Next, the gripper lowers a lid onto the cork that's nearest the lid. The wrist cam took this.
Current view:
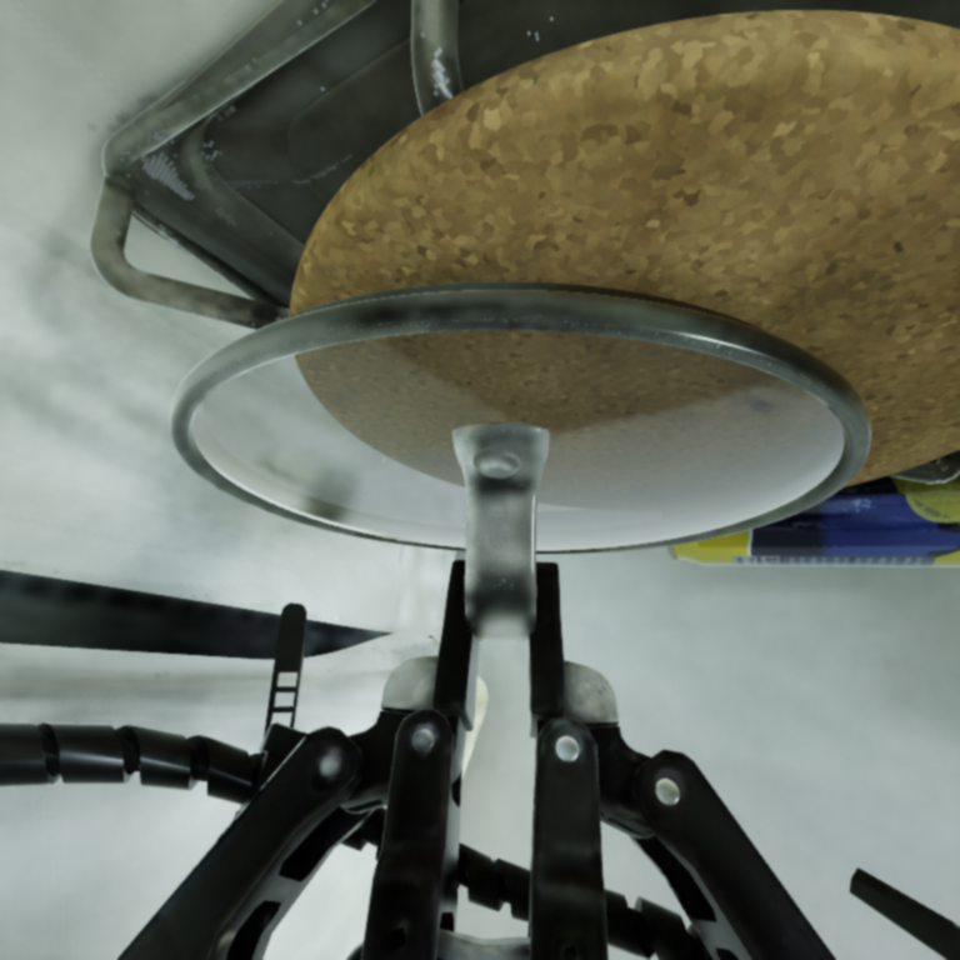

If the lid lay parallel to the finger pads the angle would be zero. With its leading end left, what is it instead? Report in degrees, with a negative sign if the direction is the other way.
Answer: 0
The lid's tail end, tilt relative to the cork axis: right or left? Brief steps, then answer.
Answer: Leading end at x=507, y=466
30 mm back along its center line: x=504, y=571
If it were straight, that would be at x=498, y=570
The difference has a component of 5.8 px right
At about 3.7 px/mm, that's 5.8 / 3.7 = 1.6 mm
Its tail end leans asin(1.6 / 30) = 3° that way, so its leading end points left
Answer: Right
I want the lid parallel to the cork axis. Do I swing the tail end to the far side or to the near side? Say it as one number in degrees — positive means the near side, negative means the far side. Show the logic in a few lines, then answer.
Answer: If it were straight, the lid would be seen about 69° from end-on
It's seen about 70° from end-on
Its tail end leans 70 - 69 = 1° to the far side, so its leading end points to the near side
Answer: 1
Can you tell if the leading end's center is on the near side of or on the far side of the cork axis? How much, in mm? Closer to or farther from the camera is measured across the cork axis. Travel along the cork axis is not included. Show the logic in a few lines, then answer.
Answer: Leading end at x=507, y=466, cork at x=632, y=419
Gap along the axis ≈ 12.6 mm
Pushed straight on, it lands at x=510, y=426
Its miss has a component of 10.2 px to the far side
Scale that way ≈ 1.53 px/mm
Offset = 10.2 / 1.53 = 6.7 mm
Answer: Far side, 6.7 mm
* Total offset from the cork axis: 34.5 mm
